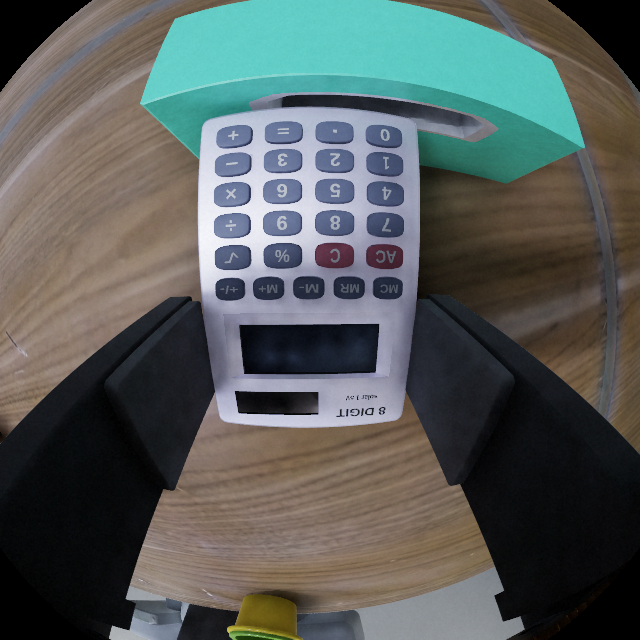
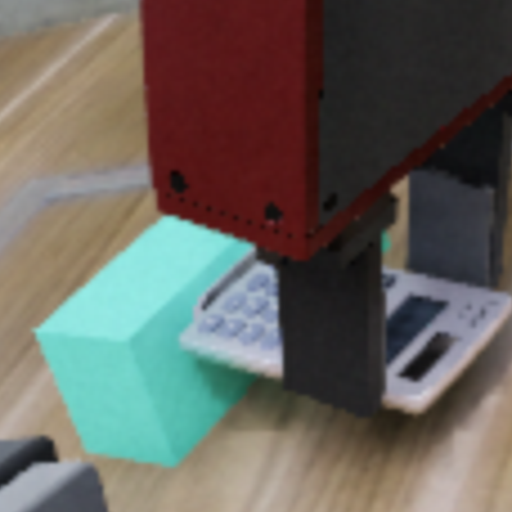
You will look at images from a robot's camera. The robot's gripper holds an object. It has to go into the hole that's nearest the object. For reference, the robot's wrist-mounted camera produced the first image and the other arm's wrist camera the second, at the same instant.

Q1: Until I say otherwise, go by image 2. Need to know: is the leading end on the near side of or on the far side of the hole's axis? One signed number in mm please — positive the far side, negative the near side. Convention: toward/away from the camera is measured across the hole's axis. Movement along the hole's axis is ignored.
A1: -15.8
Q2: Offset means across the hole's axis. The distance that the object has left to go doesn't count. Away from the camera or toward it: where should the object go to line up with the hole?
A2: Away from it
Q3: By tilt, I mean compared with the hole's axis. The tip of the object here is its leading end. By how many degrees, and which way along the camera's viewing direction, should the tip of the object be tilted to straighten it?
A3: 5° away from the camera
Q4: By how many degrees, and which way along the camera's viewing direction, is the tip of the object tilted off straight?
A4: 5° toward the camera
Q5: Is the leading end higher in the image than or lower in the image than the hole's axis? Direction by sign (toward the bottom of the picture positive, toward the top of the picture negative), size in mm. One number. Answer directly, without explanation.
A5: 10.3
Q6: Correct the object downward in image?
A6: No
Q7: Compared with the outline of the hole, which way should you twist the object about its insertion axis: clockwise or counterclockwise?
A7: Twist it counterclockwise.
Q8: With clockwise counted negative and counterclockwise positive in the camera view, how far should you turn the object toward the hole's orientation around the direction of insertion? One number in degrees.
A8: +2°
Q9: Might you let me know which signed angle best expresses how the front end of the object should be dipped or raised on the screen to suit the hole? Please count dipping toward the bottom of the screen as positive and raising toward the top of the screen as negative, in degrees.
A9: +6°
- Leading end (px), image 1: (309, 111)
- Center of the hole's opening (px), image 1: (381, 111)
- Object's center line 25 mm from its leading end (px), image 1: (308, 200)
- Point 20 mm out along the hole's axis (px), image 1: (386, 176)
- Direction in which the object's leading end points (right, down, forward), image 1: [0.00, -0.96, -0.27]
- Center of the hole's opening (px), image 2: (260, 266)
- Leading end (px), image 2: (228, 297)
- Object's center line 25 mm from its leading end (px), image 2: (293, 312)
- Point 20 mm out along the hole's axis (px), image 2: (309, 270)
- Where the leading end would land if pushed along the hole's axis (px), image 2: (224, 296)
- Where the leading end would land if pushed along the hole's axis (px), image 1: (309, 106)
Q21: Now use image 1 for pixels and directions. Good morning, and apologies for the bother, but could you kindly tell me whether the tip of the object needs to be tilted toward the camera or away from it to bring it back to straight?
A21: Away
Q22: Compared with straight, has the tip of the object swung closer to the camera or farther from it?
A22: closer
